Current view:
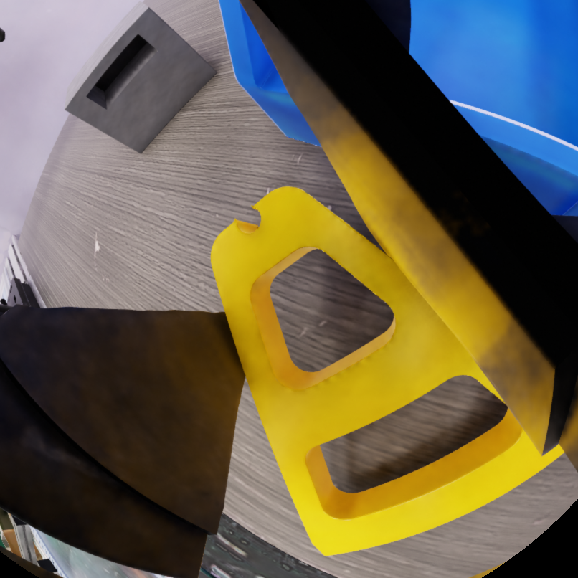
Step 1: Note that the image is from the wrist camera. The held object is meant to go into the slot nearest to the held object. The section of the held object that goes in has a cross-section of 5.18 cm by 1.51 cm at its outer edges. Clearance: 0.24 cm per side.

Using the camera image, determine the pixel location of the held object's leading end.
[253, 215]

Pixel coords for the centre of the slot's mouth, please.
[120, 72]

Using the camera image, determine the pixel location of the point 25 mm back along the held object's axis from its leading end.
[298, 282]

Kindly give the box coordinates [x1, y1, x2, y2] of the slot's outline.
[85, 33, 158, 109]

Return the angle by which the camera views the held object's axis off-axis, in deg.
69

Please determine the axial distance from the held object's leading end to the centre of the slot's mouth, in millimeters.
156

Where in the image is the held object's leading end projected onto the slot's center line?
[181, 247]

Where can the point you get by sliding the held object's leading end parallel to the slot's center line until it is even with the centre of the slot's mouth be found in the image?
[153, 61]

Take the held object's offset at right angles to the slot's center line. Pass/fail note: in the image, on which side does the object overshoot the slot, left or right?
Right

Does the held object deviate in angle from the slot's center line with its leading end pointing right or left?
left

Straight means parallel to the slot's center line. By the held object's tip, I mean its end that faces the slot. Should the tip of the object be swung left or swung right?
It should be swung right.

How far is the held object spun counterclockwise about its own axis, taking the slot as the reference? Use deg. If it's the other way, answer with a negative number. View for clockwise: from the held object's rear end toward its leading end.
1

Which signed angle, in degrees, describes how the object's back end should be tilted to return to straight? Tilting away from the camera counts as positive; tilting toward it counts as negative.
-13°

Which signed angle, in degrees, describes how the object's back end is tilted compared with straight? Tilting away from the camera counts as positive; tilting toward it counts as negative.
+13°

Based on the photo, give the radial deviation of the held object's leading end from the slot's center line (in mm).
25
